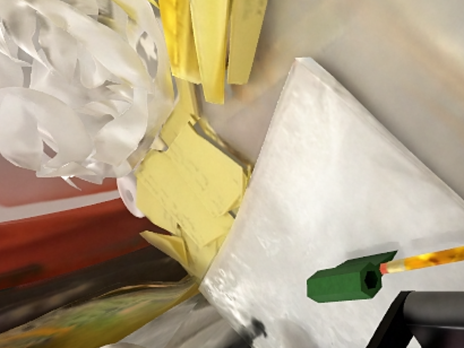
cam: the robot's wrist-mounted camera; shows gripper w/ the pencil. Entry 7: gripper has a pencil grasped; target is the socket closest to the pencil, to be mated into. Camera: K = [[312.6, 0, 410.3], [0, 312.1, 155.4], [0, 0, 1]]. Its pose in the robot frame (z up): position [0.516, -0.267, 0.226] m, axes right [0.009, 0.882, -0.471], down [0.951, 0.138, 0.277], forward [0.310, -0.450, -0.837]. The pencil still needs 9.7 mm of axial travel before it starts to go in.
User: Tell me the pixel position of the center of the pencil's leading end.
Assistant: (381, 269)
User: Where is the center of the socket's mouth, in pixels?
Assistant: (371, 279)
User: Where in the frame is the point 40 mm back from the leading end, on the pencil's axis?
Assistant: (439, 258)
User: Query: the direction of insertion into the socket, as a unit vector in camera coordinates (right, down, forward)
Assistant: [-0.78, 0.31, 0.54]
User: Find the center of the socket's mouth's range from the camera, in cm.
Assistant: 21.0 cm
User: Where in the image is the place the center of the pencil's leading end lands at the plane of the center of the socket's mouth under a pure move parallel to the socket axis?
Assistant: (370, 270)
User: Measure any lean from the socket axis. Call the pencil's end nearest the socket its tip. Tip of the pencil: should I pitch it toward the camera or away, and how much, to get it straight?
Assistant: Away, 6°
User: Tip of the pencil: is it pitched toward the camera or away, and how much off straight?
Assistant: Toward, 6°
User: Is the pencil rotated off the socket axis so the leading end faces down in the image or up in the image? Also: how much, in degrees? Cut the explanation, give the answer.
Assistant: Down, 2°
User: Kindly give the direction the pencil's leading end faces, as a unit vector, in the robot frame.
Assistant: [0.43, -0.90, 0.10]
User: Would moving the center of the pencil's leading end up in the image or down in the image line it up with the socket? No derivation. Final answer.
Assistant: Down
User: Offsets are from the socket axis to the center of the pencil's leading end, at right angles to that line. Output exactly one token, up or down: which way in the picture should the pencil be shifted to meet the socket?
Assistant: down
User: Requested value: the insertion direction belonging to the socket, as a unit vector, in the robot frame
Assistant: [0.45, -0.89, 0.00]
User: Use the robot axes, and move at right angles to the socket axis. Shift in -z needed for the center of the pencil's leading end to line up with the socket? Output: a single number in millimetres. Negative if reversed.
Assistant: -2.4
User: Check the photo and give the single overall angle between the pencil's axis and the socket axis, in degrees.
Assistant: 6°
